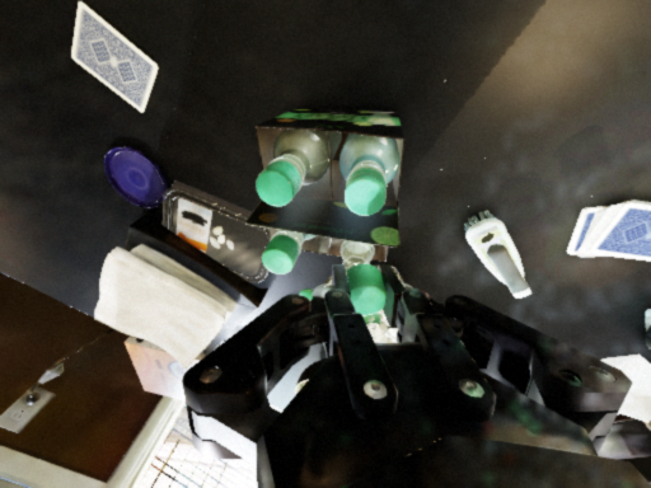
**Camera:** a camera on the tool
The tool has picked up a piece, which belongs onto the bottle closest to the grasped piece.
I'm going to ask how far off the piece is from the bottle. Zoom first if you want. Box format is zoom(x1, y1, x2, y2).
zoom(300, 190, 430, 320)
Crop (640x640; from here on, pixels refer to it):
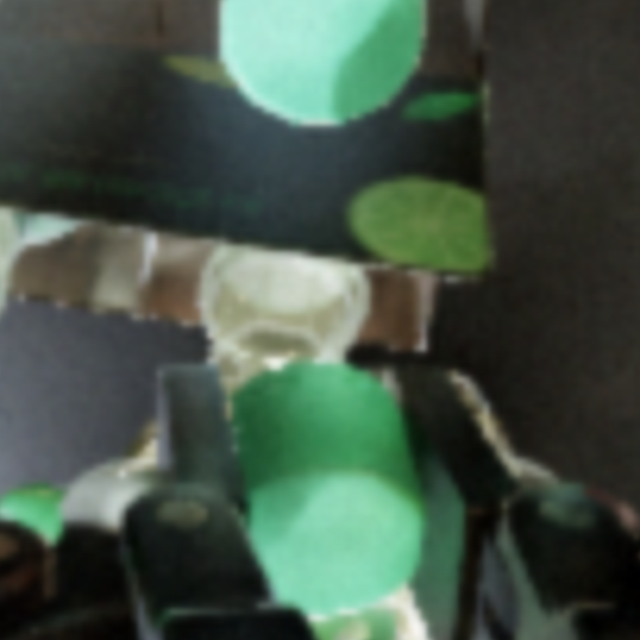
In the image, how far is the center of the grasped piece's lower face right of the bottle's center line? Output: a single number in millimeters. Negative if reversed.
5.3
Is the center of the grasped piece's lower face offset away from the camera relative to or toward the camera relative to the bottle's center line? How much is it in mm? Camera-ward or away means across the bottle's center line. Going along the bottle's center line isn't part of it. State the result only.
Toward, 8.4 mm
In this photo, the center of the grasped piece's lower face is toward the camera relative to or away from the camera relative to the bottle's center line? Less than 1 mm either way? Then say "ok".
Toward
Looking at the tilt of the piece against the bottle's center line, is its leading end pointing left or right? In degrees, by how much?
Left, 10°
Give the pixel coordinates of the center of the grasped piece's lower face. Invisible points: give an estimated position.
[306, 436]
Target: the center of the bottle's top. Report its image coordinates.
[273, 374]
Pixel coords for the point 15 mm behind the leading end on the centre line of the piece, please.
[321, 517]
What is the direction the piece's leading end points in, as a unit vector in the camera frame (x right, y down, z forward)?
[0.00, -0.52, 0.85]
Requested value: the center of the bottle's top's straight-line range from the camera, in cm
19.3 cm
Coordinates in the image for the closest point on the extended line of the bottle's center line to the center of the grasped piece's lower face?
[260, 480]
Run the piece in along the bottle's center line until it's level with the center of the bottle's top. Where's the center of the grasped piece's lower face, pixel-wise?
[315, 332]
